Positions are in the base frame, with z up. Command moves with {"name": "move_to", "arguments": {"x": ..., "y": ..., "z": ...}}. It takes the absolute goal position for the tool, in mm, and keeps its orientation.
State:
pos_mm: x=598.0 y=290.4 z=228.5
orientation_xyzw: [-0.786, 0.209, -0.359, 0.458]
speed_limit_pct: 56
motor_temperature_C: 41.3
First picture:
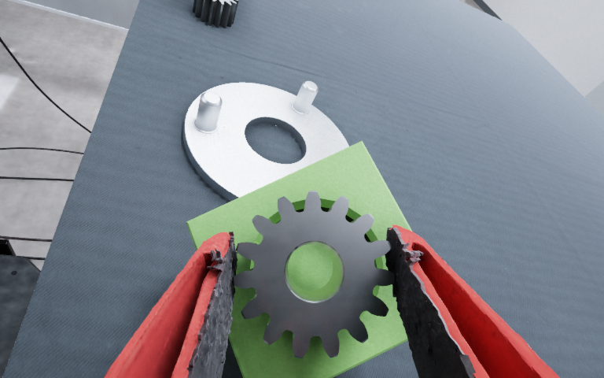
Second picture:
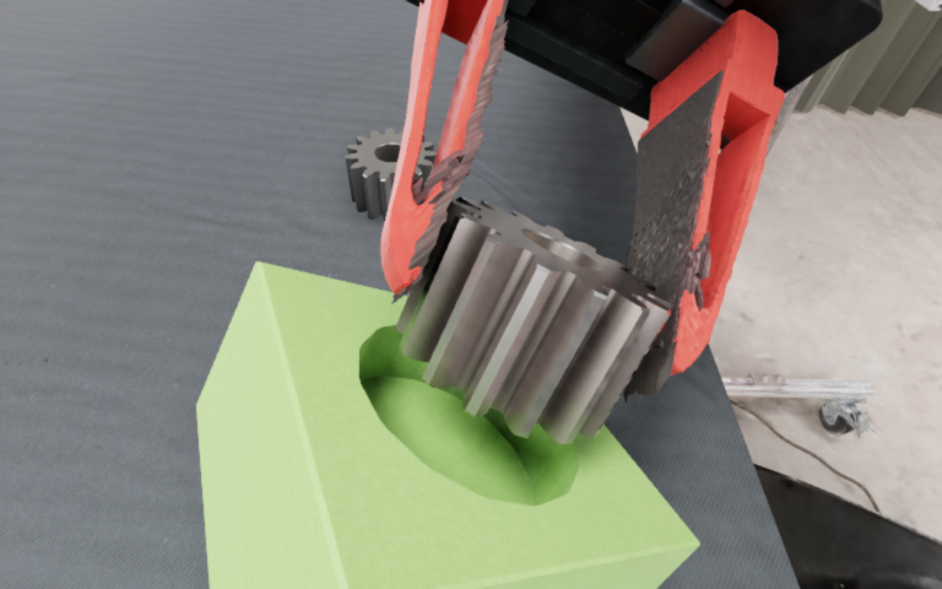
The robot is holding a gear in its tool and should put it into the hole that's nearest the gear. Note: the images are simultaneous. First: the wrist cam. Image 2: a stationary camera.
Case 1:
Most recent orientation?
[-0.786, 0.209, -0.359, 0.458]
